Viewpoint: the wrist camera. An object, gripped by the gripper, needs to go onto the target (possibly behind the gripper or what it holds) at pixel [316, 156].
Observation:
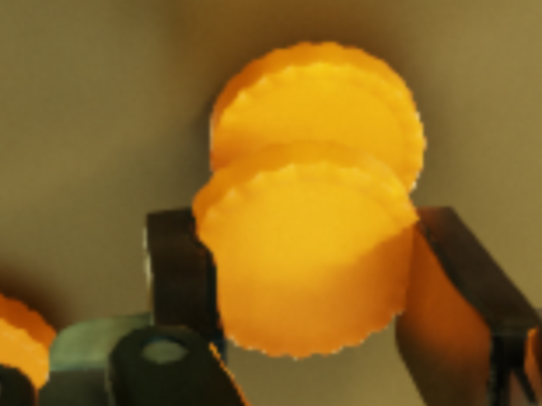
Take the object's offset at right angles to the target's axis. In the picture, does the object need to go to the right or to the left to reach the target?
It needs to go to the right.

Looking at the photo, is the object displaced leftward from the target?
Yes

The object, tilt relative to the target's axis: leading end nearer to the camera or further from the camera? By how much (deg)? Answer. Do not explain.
2° further

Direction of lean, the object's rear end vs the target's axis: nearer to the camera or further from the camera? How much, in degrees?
2° nearer
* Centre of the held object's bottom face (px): (298, 236)
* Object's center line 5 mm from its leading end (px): (303, 258)
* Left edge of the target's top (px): (210, 169)
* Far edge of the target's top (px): (328, 239)
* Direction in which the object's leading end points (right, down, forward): [-0.03, -0.45, 0.89]
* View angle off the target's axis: 36°

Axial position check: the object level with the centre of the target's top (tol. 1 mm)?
No
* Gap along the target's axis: 17.9 mm
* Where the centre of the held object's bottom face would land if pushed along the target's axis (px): (288, 160)
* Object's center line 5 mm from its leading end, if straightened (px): (301, 259)
